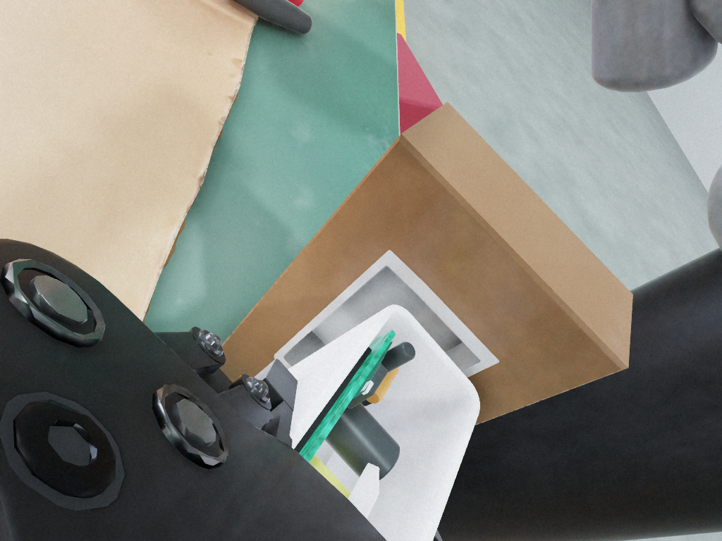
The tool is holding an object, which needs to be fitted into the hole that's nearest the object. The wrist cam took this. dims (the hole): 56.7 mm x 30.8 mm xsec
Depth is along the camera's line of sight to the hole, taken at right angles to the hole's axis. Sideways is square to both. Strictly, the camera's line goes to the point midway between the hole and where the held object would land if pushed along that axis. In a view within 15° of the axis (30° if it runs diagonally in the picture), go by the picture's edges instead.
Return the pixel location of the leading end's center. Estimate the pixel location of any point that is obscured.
(363, 384)
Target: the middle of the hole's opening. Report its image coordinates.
(366, 358)
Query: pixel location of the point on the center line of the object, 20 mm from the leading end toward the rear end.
(323, 444)
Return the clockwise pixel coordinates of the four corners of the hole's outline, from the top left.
(281, 356), (387, 263), (482, 360), (351, 426)
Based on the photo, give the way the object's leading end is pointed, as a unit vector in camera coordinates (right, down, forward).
[0.45, -0.49, 0.75]
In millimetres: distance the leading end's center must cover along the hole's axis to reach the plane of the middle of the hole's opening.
7.3 mm
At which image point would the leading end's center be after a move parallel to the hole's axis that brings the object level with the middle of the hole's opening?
(376, 365)
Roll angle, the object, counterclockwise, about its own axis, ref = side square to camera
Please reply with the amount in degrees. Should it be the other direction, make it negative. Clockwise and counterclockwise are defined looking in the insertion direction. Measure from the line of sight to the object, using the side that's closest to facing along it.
-20
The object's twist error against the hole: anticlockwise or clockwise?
The twist error is clockwise.
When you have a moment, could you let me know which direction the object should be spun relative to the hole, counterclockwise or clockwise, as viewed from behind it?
Counterclockwise
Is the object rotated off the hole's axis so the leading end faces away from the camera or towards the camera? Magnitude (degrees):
away, 1 degree
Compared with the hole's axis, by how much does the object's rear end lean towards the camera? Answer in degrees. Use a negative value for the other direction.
1
